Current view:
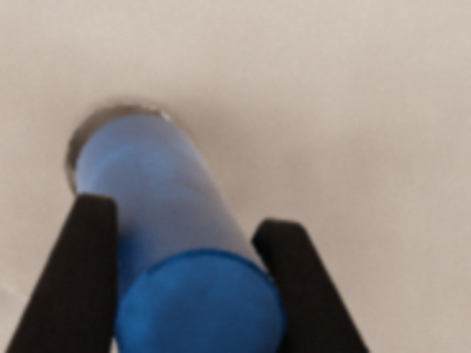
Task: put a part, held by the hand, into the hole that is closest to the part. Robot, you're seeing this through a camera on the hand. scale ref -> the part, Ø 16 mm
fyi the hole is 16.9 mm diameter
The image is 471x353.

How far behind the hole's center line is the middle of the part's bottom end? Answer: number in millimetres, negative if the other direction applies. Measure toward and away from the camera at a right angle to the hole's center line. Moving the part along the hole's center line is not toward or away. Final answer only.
-4.0

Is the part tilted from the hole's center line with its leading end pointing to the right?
No

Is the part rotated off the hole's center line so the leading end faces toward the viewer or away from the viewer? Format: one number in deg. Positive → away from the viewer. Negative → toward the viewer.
-2

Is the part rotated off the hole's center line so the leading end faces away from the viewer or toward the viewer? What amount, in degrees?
Toward, 2 degrees
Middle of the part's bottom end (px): x=137, y=173
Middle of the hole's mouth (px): x=127, y=164
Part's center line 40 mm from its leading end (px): x=186, y=294
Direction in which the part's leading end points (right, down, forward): [-0.09, -0.34, 0.94]
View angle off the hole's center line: 16 degrees
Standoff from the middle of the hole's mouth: 19.2 mm
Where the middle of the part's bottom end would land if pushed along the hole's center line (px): x=126, y=135
